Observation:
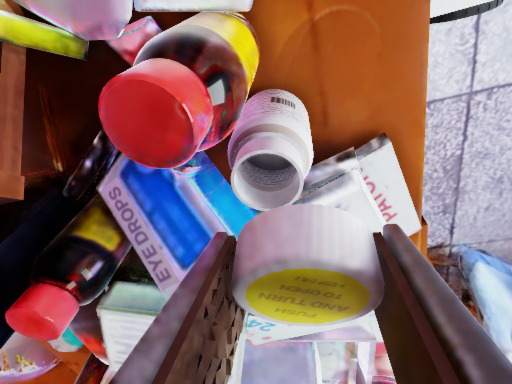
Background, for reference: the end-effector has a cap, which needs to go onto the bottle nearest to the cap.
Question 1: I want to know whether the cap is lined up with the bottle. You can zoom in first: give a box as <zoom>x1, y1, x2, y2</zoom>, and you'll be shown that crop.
<zoom>150, 40, 440, 330</zoom>
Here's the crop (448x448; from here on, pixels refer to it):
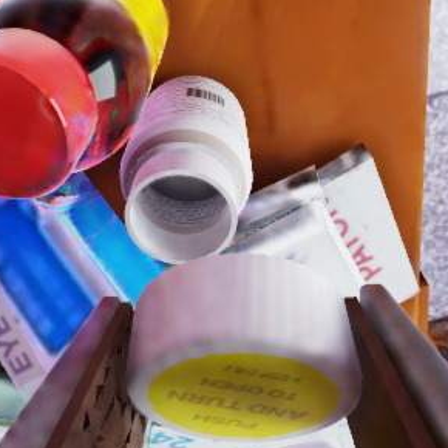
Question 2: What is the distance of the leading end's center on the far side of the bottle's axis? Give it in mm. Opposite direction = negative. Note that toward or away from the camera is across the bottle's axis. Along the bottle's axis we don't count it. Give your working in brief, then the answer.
Leading end at (236, 321), bottle at (180, 220)
Gap along the axis ≈ 45.0 mm
Pushed straight on, it lands at (230, 198)
Its miss has a component of 24.2 px nearer to the camera
Scale that way ≈ 3.18 px/mm
Offset = 24.2 / 3.18 = 7.6 mm
Answer: -7.6
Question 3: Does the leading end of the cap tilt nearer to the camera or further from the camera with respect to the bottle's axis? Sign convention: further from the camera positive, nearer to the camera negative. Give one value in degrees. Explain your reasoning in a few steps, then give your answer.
If it were straight, the cap would be seen about 45° from end-on
It's seen about 56° from end-on
Its back end leans 56 - 45 = 11° further from the camera, so its leading end points nearer to the camera
Answer: -11
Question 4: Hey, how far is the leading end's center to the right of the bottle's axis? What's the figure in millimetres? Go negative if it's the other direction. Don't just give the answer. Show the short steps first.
Leading end at (236, 321), bottle at (180, 220)
Gap along the axis ≈ 45.0 mm
Pushed straight on, it lands at (230, 198)
Its miss has a component of 49.1 px to the right
Scale that way ≈ 3.73 px/mm
Offset = 49.1 / 3.73 = 13.2 mm
Answer: 13.2
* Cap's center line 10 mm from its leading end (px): (239, 372)
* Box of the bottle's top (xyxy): [124, 170, 236, 264]
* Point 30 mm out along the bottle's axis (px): (171, 294)
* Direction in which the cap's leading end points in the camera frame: [0.07, -0.71, 0.70]
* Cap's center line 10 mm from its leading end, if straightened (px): (238, 366)
